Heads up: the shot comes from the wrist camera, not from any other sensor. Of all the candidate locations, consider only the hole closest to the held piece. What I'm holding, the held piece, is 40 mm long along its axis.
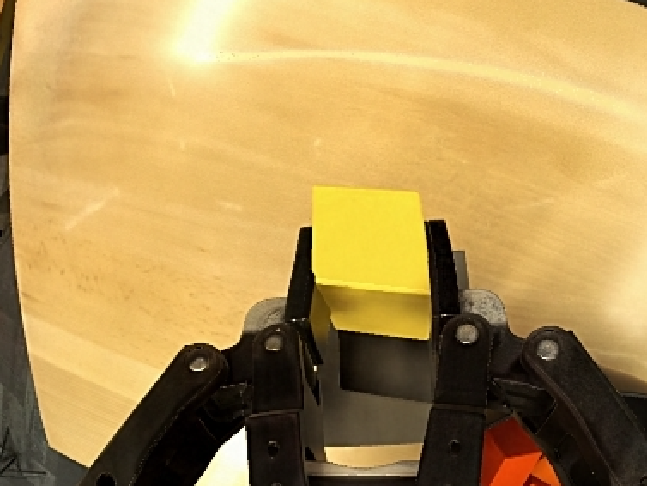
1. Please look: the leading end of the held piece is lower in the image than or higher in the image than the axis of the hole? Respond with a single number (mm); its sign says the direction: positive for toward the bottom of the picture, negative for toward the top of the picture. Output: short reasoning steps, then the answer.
Leading end at (379, 291), hole at (387, 347)
Gap along the axis ≈ 5.7 mm
Pushed straight in, it lands at (378, 296)
Its miss has a component of 52.1 px toward the top of the picture
Scale that way ≈ 2.71 px/mm
Offset = 52.1 / 2.71 = 19.2 mm
=> -19.2
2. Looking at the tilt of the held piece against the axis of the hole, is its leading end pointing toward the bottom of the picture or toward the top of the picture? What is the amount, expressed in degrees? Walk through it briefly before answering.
Leading end at (379, 291)
30 mm back along its center line: (371, 250)
If it were straight, that would be at (384, 259)
The difference has a component of 9.2 px toward the top of the picture
At about 3.14 px/mm, that's 9.2 / 3.14 = 2.9 mm
Its tail end leans asin(2.9 / 30) = 6° that way, so its leading end points toward the bottom of the picture
=> down, 6°
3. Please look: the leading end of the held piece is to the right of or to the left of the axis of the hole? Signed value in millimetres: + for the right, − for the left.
-2.4
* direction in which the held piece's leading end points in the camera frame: [0.19, 0.49, 0.85]
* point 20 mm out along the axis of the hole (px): (391, 335)
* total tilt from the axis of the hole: 9°
